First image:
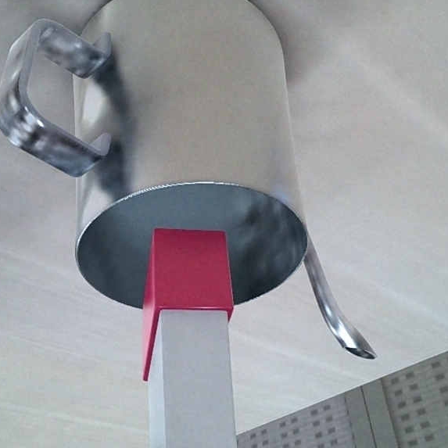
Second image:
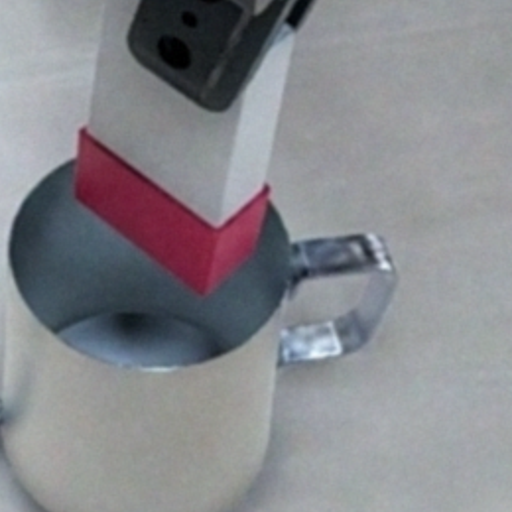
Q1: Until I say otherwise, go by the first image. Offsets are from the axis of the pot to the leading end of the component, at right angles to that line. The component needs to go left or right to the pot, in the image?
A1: Right
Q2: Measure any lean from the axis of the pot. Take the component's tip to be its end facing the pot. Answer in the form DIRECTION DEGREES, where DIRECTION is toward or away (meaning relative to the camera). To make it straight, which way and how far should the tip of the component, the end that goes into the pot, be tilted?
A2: toward 2
